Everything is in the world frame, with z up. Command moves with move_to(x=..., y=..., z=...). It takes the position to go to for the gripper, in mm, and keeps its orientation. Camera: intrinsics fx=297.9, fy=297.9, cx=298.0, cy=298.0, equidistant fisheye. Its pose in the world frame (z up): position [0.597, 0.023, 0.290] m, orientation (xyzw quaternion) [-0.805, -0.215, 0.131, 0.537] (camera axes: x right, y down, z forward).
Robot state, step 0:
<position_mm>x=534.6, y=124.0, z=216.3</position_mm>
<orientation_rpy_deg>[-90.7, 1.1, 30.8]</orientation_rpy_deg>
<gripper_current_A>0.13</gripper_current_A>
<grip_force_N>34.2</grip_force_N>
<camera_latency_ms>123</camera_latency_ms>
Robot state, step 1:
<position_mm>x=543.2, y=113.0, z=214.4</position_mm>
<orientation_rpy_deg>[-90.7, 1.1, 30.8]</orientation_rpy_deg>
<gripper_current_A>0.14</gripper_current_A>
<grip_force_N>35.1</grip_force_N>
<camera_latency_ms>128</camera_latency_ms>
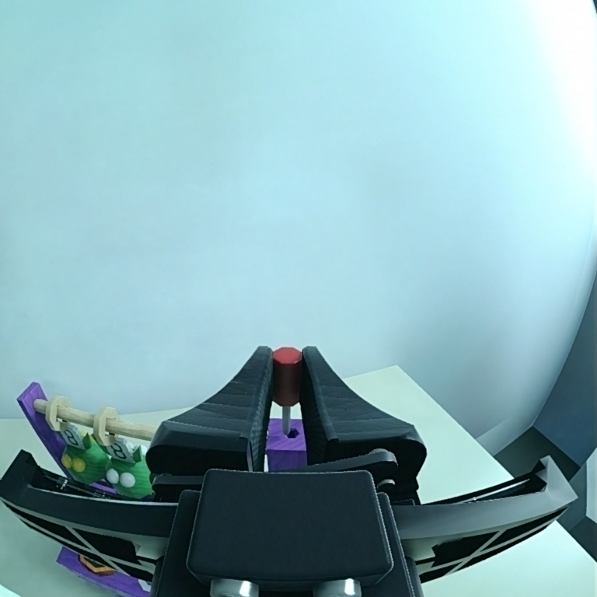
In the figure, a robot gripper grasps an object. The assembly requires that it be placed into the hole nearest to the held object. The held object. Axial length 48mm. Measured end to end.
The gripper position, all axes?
x=543.2, y=113.0, z=214.4
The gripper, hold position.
move_to(x=543.2, y=113.0, z=214.4)
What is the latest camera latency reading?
128 ms
